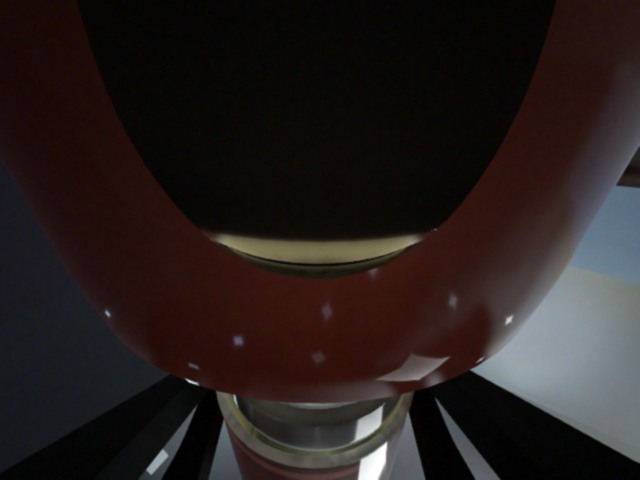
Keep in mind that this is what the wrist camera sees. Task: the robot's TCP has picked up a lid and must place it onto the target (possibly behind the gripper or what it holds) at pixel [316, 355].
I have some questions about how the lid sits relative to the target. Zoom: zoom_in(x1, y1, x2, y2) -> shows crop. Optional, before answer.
zoom_in(220, 190, 510, 480)
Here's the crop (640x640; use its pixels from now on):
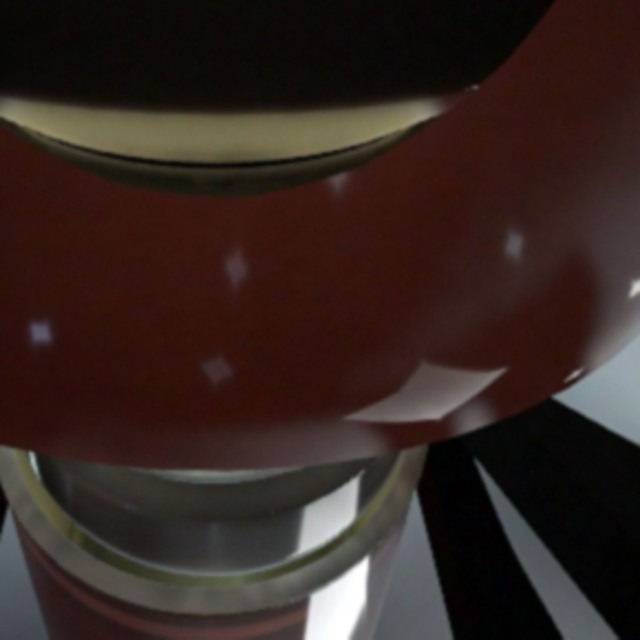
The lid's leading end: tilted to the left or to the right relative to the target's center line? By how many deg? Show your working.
Leading end at x=211, y=364
10 mm back along its center line: x=211, y=408
If it were straight, that would be at x=210, y=404
The difference has a component of 0.7 px to the right
At about 6.26 px/mm, that's 0.7 / 6.26 = 0.1 mm
Its rear end leans asin(0.1 / 10) = 1° that way, so its leading end points to the left
So: left, 1°
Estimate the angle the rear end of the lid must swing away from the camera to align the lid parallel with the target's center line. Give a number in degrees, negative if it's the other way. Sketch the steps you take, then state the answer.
Leading end at x=211, y=364
10 mm back along its center line: x=211, y=408
If it were straight, that would be at x=210, y=404
The difference has a component of 3.9 px nearer to the camera
At about 5.81 px/mm, that's 3.9 / 5.81 = 0.7 mm
Its rear end leans asin(0.7 / 10) = 4° that way, so its leading end points further from the camera
So: 4
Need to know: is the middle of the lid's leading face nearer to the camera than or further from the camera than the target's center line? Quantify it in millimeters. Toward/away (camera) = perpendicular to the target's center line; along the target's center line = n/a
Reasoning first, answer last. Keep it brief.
Leading end at x=211, y=364, target at x=213, y=364
Gap along the axis ≈ 8.5 mm
Pushed straight on, it lands at x=211, y=327
Its miss has a component of 37.8 px further from the camera
Scale that way ≈ 6.01 px/mm
Offset = 37.8 / 6.01 = 6.3 mm
So: further, 6.3 mm
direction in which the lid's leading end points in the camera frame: [0.01, -0.89, -0.46]
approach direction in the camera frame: [0.02, -0.85, -0.52]
